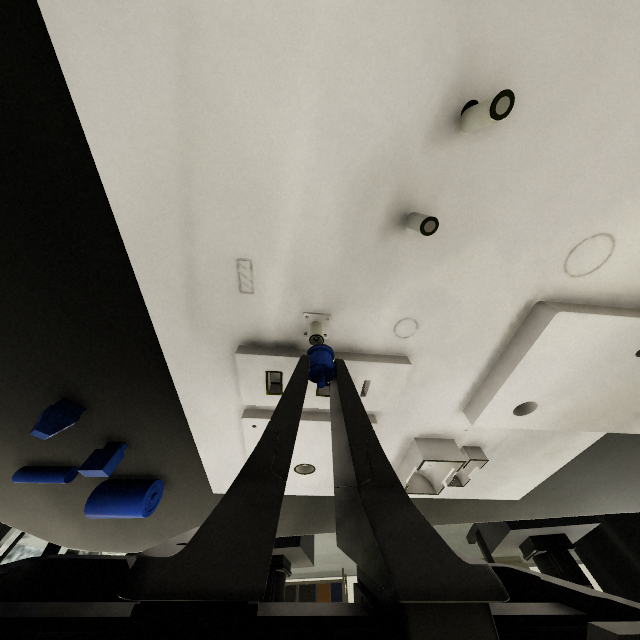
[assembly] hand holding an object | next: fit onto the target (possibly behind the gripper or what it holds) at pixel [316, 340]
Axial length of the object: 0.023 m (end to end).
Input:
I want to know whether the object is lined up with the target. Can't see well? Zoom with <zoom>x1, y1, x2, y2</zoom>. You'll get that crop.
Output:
<zoom>270, 310, 370, 410</zoom>
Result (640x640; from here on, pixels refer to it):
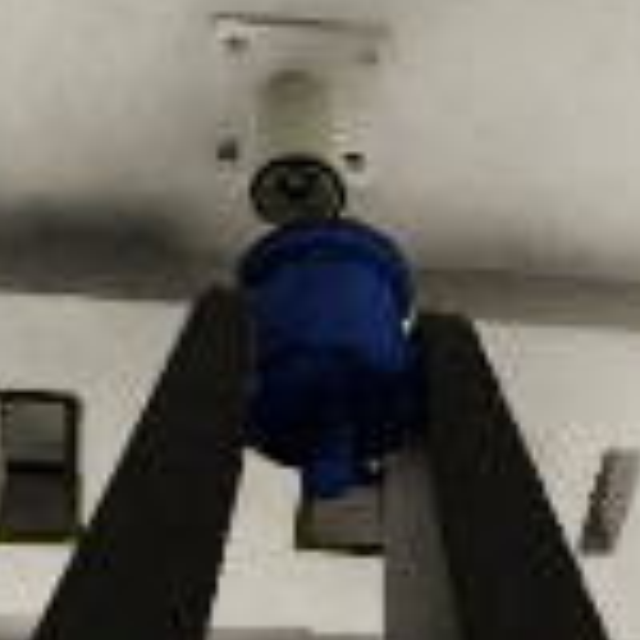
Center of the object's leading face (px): (321, 279)
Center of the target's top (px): (297, 197)

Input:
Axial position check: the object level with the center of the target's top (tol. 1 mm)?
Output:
No
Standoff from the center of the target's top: 7.4 mm
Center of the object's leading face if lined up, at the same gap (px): (297, 250)
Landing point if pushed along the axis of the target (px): (320, 225)

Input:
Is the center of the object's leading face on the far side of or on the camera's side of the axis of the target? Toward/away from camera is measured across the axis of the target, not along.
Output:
Far side
